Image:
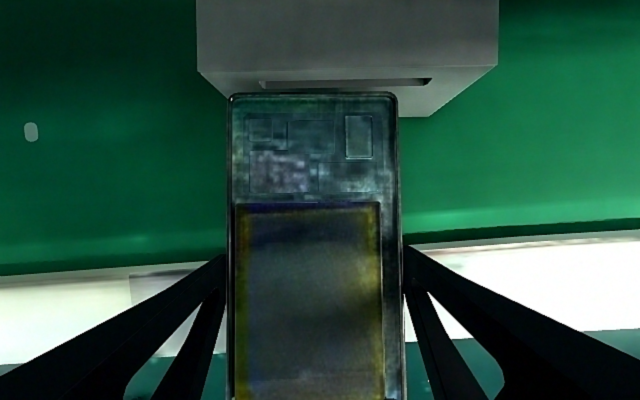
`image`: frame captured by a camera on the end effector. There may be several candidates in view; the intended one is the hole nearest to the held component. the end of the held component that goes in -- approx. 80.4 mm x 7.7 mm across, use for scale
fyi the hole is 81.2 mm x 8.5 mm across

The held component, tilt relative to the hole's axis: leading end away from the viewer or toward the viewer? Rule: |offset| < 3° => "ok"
away
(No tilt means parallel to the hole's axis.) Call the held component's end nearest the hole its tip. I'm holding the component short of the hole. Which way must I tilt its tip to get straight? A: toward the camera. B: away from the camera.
A
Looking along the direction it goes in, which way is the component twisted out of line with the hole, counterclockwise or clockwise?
It's twisted 3° clockwise out of line.
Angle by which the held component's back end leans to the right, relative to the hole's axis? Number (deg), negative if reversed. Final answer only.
1
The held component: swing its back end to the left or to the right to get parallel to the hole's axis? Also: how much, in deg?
left, 1°
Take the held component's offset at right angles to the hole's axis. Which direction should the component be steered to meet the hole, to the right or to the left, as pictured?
It should be steered to the right.
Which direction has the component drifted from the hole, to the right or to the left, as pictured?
It has drifted to the left.
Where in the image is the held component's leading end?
(313, 94)
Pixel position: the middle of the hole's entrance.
(344, 83)
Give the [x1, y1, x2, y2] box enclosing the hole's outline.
[258, 77, 433, 89]
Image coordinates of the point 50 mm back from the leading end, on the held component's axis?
(314, 198)
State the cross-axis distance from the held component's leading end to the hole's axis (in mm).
15.0 mm
